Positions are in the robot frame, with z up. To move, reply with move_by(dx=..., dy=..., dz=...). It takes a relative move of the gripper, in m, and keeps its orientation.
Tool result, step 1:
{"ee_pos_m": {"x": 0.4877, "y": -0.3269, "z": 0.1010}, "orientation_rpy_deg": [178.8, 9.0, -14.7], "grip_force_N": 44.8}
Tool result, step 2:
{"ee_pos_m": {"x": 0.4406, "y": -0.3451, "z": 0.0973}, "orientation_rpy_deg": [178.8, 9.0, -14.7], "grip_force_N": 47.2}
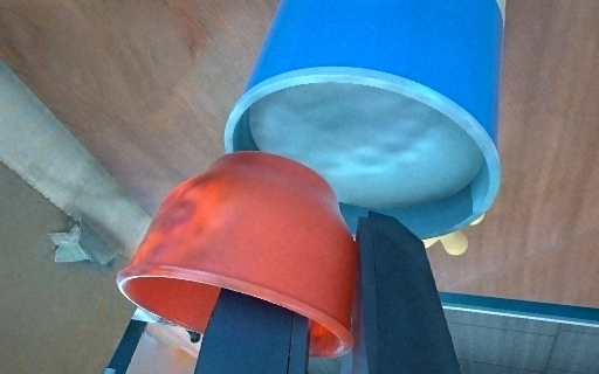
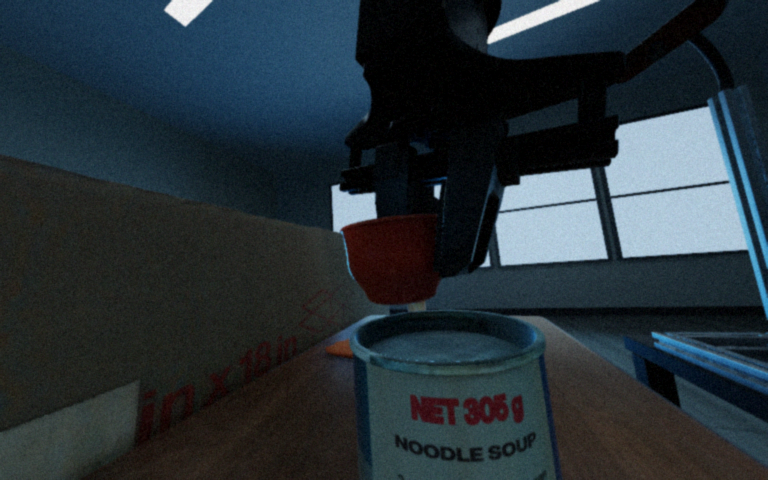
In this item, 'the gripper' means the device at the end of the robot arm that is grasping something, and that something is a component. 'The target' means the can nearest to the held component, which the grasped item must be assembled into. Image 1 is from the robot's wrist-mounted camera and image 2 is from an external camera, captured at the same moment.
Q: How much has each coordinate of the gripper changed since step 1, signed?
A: {"x": -0.0471, "y": -0.0182, "z": -0.0037}
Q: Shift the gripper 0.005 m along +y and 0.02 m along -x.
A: move_by(dx=-0.0200, dy=0.0050, dz=0.0000)
